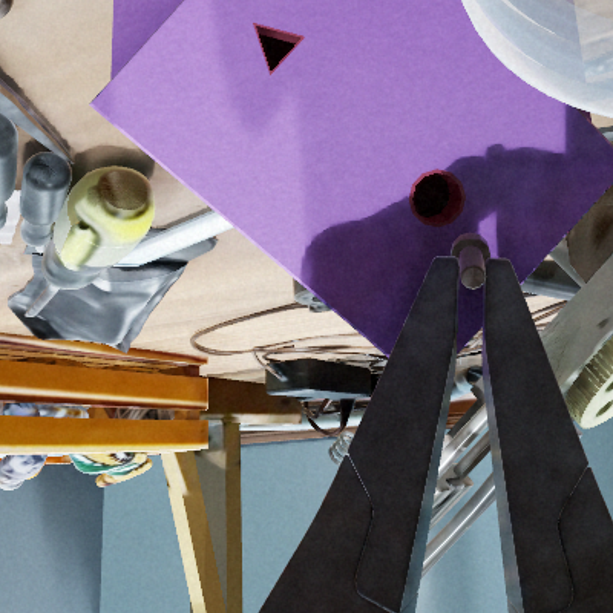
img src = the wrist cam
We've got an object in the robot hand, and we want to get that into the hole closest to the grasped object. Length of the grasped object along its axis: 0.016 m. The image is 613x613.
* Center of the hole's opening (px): (437, 198)
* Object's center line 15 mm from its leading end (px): (473, 275)
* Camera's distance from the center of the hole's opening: 13.3 cm

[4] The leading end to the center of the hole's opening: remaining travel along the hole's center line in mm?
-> Can't tell exactly when looking along the axis: roughly 1 to 16 mm. A side view would settle it.
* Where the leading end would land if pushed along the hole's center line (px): (455, 241)

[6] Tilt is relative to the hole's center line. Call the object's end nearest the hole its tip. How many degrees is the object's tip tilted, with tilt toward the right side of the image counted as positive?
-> 13°

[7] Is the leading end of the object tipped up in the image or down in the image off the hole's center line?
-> Up

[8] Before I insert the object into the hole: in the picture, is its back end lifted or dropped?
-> Dropped

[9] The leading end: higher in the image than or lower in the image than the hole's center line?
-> Lower
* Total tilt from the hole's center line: 14°
